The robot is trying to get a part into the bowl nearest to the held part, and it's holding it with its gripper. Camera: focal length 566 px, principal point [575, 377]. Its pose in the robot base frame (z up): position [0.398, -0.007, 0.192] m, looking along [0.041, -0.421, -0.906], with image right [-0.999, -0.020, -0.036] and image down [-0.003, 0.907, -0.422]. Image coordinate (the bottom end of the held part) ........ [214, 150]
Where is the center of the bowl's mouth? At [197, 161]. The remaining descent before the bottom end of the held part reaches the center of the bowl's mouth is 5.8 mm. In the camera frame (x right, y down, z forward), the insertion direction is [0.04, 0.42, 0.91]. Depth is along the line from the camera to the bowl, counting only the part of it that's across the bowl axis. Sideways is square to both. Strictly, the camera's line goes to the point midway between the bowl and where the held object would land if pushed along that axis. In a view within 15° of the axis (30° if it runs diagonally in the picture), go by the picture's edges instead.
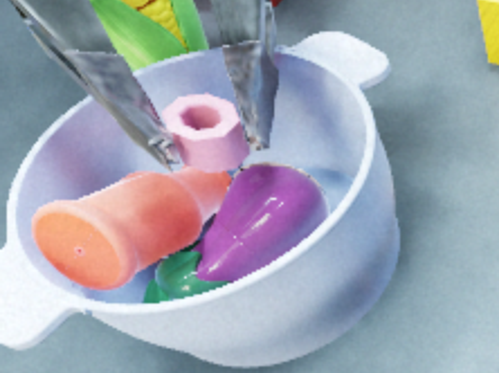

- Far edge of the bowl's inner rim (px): [130, 77]
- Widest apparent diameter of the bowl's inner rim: 365 px
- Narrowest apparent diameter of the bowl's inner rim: 229 px
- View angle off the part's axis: 49.7°
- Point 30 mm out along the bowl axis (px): [131, 82]
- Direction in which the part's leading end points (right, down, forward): [-0.22, 0.47, 0.86]
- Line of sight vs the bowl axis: 55.1°
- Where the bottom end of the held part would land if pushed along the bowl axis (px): [225, 163]
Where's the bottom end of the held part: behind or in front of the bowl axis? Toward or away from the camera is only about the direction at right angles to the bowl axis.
In front
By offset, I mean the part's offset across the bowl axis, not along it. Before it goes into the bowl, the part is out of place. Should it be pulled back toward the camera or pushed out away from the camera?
Pushed out
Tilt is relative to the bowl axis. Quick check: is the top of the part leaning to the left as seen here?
No.
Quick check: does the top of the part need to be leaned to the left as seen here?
Yes.
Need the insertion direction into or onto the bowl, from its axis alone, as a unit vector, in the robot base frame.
[0.00, 0.00, -1.00]
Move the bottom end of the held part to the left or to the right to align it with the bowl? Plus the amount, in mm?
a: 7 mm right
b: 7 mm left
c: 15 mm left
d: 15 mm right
b
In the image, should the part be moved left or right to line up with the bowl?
Left
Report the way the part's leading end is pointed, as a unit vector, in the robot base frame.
[0.25, 0.07, -0.97]
